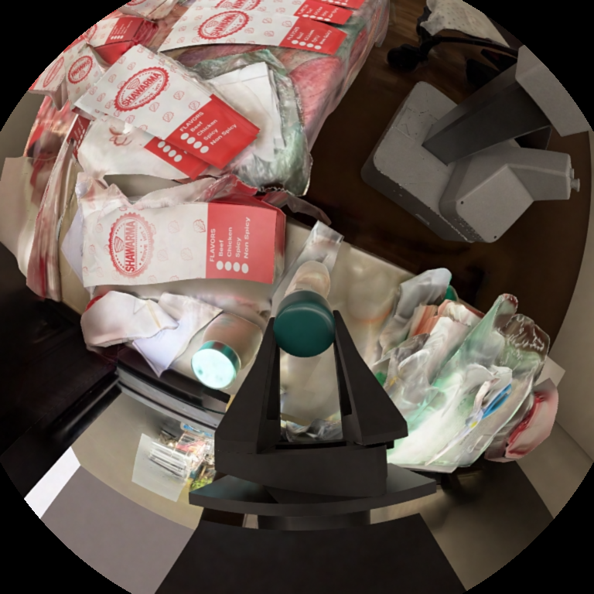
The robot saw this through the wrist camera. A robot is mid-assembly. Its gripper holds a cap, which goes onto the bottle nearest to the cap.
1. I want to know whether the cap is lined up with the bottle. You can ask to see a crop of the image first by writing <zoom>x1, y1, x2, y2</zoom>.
<zoom>240, 260, 350, 370</zoom>
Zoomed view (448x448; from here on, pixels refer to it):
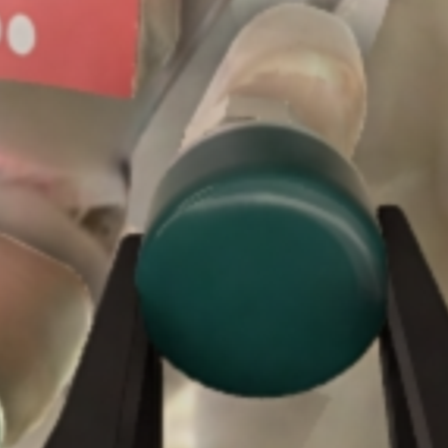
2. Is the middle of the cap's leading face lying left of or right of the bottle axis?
Right
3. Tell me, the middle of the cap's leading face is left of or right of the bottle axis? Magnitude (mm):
Right, 2.1 mm
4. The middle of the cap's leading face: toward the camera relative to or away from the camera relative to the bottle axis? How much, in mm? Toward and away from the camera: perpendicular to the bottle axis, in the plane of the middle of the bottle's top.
Toward, 3.1 mm
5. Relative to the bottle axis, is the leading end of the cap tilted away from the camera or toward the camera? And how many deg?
Toward, 5.4°
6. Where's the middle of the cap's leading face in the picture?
(260, 228)
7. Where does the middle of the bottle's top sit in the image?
(249, 192)
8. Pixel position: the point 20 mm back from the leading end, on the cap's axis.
(264, 290)
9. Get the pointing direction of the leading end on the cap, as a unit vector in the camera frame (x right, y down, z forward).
[0.00, -0.35, 0.94]
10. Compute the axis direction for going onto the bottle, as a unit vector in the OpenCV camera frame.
[0.04, -0.26, 0.97]
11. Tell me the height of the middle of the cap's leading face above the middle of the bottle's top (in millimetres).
28.3 mm
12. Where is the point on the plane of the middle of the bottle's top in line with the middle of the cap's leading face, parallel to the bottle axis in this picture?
(261, 176)
